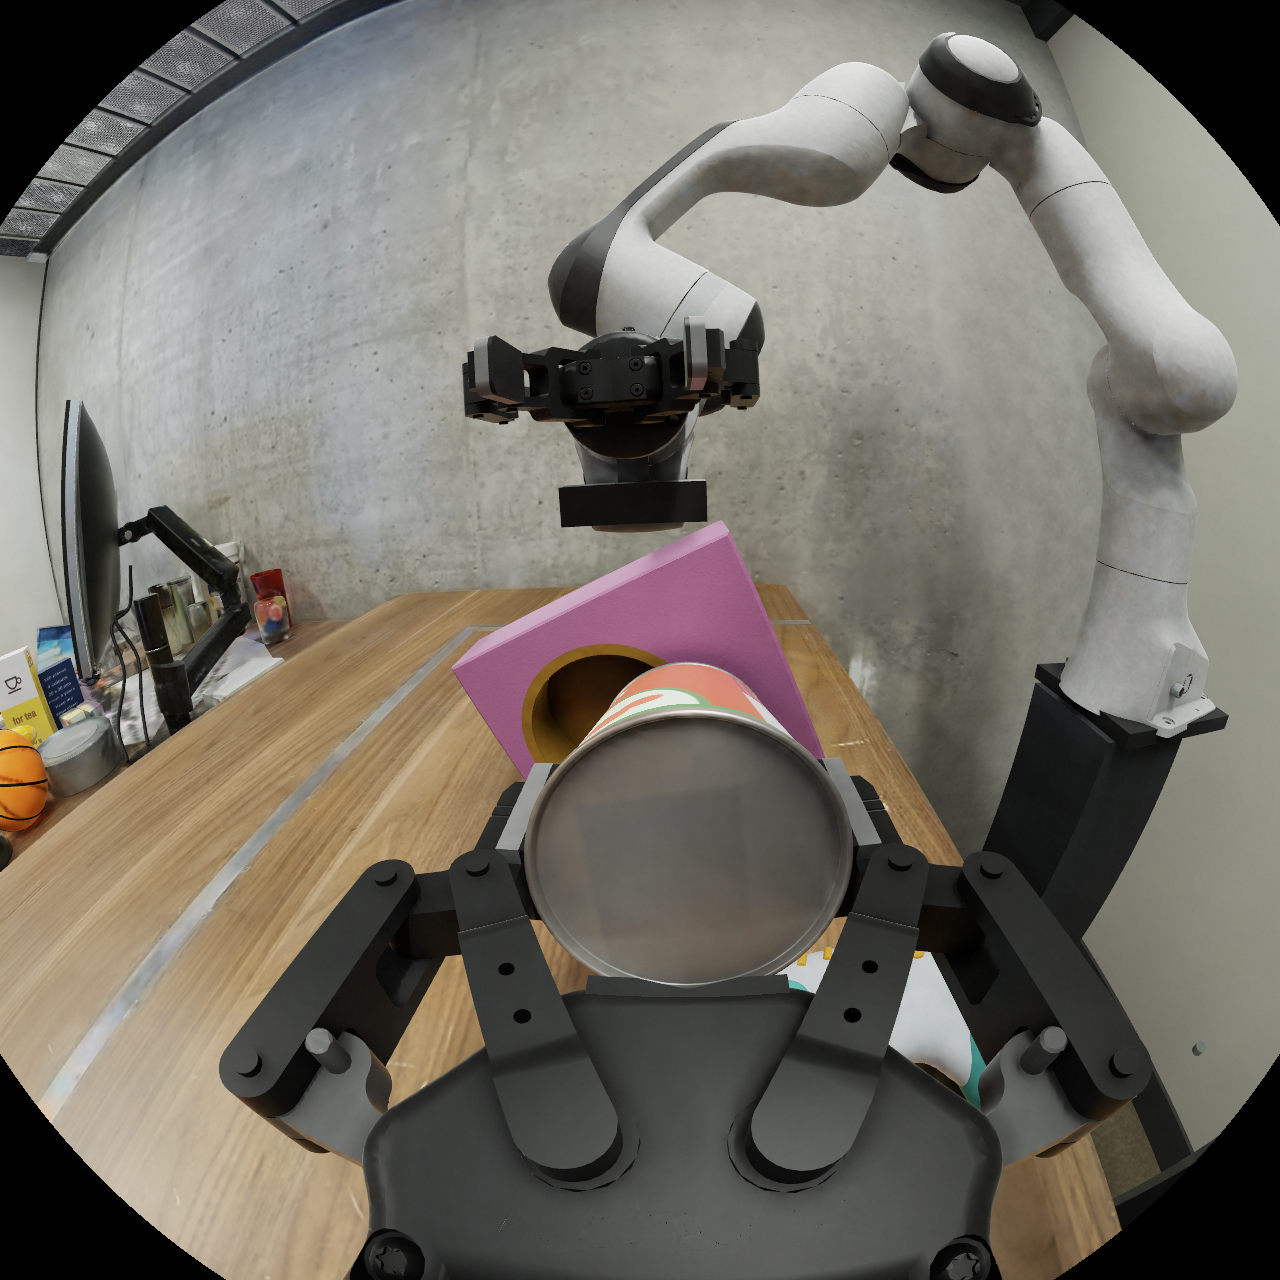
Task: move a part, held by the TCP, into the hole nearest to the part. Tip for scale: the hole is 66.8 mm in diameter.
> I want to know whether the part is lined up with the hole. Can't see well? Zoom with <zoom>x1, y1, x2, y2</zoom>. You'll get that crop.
<zoom>420, 650, 960, 1190</zoom>
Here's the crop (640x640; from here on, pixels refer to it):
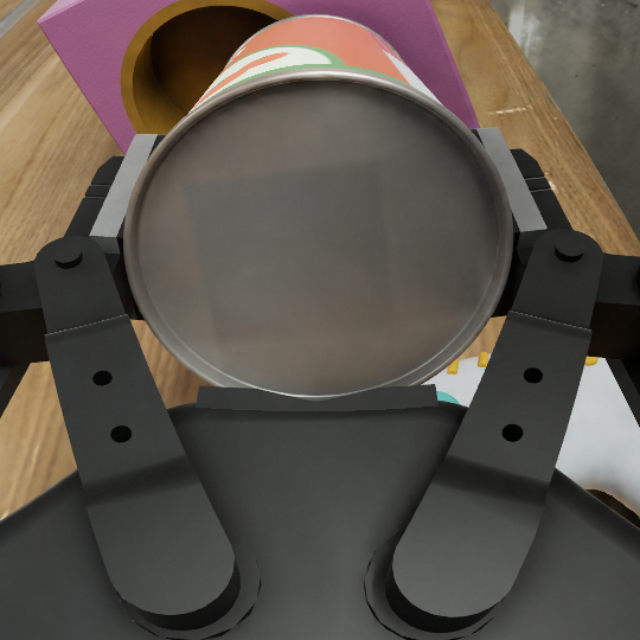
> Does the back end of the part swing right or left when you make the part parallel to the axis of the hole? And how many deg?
right, 2 degrees
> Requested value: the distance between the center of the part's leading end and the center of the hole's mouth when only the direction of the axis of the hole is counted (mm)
14 mm
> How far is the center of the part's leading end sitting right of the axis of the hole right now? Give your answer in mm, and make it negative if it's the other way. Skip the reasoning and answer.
+30
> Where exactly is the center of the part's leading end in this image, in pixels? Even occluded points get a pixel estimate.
(315, 116)
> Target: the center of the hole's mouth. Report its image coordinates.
(226, 95)
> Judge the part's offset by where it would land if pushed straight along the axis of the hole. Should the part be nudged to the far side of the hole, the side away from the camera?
Yes
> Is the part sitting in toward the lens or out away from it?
in
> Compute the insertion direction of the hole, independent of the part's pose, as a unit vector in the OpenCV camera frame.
[0.07, -0.34, 0.94]
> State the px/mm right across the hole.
2.9
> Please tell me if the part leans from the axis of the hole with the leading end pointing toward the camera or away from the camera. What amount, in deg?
away, 17 degrees
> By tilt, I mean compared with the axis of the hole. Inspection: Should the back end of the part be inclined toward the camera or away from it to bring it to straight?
The back end should be inclined 17° away from the camera.
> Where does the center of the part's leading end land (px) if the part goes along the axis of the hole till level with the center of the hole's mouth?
(315, 94)
